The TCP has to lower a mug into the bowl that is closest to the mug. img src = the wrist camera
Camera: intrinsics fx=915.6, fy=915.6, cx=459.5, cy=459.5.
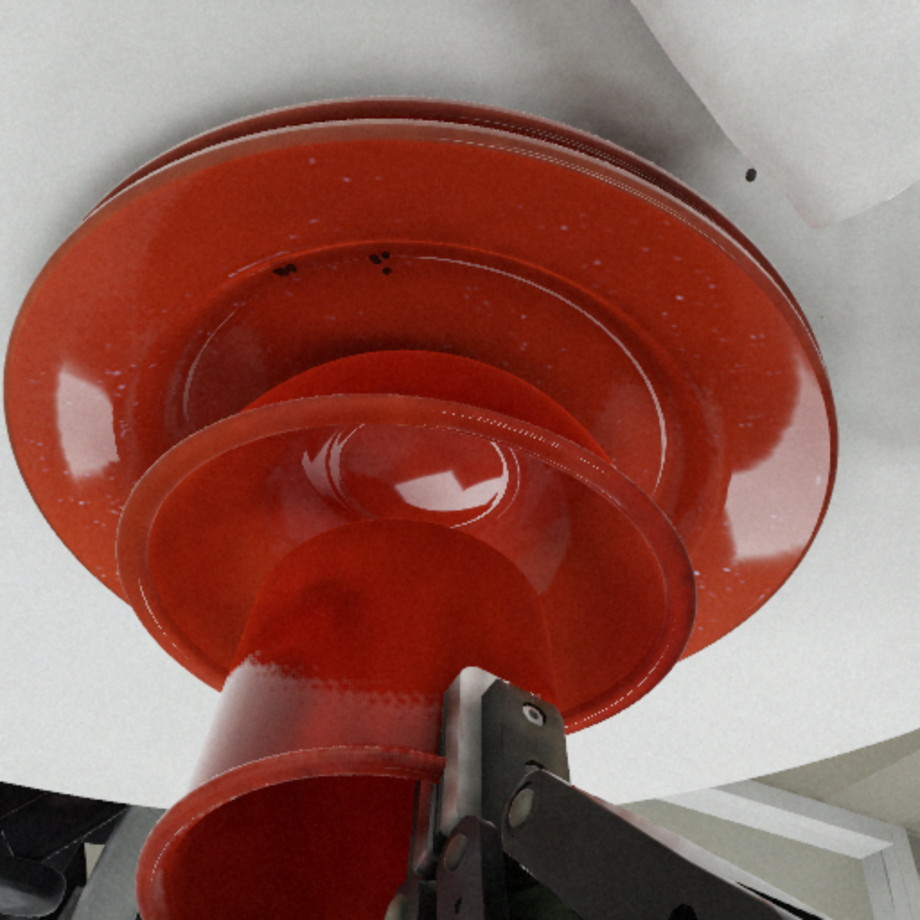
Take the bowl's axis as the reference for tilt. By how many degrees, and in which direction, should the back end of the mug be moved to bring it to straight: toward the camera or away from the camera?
14.2°, away from the camera
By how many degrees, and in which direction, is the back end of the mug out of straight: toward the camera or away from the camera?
14.2°, toward the camera
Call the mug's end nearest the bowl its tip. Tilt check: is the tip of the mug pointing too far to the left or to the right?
left
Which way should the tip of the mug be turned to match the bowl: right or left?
Right
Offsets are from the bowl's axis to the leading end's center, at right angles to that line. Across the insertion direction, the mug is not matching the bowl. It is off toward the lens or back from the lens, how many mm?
Toward the lens, 11.7 mm.
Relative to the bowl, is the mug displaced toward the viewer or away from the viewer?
Toward the viewer
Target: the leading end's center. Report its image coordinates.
(400, 632)
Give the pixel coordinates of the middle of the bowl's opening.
(400, 614)
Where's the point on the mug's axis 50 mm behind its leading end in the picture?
(385, 786)
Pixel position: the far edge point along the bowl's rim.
(383, 738)
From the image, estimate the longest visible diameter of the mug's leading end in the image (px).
289 px
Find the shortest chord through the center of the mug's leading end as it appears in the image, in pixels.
217 px
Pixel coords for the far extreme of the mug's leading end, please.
(387, 732)
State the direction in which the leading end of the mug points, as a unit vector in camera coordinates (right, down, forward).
[0.01, -0.53, 0.85]
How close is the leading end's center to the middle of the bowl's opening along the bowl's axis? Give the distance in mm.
13.8 mm
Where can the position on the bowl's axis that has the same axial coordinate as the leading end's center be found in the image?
(395, 655)
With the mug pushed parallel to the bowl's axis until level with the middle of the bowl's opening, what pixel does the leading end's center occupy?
(406, 591)
